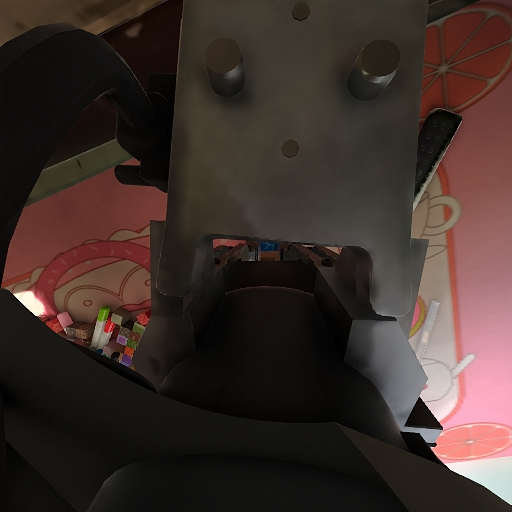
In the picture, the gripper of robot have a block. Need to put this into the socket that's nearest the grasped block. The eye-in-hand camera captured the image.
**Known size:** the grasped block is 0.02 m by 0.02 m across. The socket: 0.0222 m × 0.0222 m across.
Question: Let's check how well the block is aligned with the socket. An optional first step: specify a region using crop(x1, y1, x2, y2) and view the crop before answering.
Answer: crop(220, 200, 320, 300)
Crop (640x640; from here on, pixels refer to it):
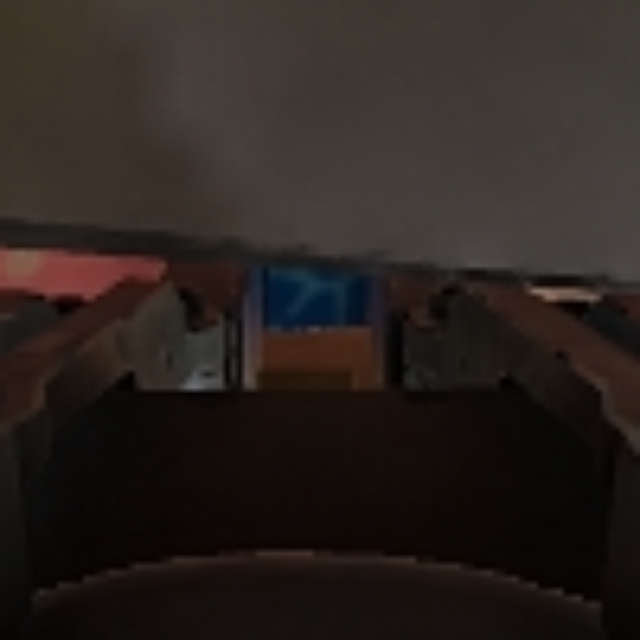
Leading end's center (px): (308, 318)
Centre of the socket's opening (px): (297, 382)
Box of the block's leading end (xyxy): [242, 305, 380, 333]
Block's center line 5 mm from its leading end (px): (308, 291)
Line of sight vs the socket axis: 76°
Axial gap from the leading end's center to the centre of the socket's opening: 14 mm
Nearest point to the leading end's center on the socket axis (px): (297, 311)
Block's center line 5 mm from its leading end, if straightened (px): (308, 291)
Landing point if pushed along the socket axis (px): (308, 391)
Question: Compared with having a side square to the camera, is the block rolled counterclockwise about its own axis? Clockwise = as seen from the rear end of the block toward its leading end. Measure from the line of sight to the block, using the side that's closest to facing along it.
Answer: Yes
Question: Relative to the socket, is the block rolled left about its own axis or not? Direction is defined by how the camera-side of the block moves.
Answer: No
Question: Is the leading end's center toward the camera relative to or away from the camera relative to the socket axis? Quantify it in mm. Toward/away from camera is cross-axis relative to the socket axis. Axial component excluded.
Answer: Hard to tell from this view: probably between 15 mm toward and 6 mm away. I'd look again from closer, or from another side.
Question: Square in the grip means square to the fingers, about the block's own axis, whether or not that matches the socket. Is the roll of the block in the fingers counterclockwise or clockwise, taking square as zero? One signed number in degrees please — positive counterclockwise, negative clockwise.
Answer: 17
